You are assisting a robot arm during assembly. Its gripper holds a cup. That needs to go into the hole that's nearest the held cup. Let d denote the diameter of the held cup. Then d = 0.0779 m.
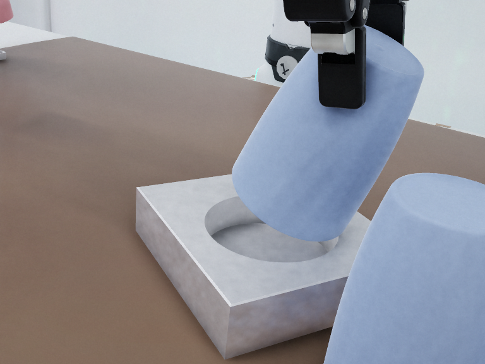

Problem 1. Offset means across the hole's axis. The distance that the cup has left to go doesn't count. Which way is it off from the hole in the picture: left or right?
Right
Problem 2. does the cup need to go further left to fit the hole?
yes
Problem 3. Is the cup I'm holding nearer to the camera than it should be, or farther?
It's farther than it should be.
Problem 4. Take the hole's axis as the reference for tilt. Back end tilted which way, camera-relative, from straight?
Toward the camera.
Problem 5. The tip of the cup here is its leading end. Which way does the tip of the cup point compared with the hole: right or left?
Left
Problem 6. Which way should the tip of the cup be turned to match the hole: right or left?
Right
